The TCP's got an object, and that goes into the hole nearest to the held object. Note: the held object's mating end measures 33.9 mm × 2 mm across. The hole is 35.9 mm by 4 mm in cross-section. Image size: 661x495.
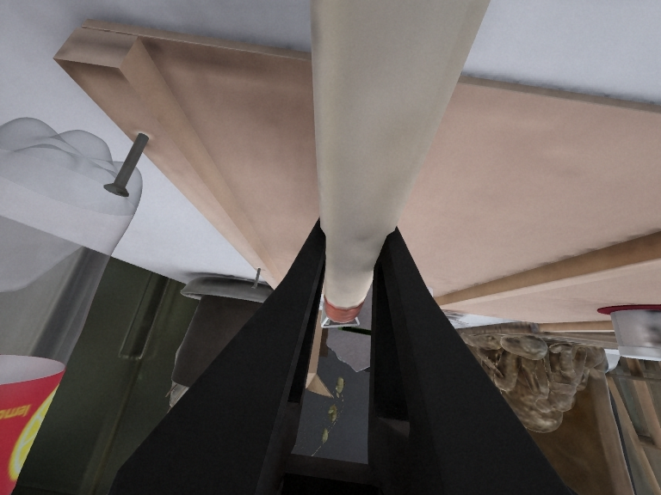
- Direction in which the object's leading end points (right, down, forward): [-0.01, 0.49, 0.87]
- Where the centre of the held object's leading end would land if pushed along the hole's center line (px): (339, 326)
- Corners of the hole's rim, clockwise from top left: (342, 325), (381, 332), (381, 337), (341, 329)
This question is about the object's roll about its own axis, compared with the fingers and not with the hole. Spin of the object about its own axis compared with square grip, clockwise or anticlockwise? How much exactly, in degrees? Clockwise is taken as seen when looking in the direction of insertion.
10° anticlockwise
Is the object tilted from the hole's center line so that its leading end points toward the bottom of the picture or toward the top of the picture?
Down
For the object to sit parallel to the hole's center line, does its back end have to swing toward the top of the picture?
No
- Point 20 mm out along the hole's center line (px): (365, 330)
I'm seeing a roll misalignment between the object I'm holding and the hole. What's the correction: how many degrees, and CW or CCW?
13° CW
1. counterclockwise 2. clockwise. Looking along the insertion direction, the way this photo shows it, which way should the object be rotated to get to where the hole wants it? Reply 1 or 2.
2
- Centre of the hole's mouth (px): (361, 331)
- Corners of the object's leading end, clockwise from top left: (323, 325), (356, 324), (356, 326), (323, 328)
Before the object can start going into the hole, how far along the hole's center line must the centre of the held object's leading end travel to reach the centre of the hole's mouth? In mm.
Hard to tell from nearly end-on: about 0 to 9 mm. A side view would settle it.
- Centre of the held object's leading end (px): (339, 326)
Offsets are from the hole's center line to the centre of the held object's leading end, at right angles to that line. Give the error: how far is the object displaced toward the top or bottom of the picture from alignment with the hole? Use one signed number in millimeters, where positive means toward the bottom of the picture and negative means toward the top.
-4 mm
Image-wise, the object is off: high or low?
High
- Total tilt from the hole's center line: 10°
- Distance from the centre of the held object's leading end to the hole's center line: 20 mm
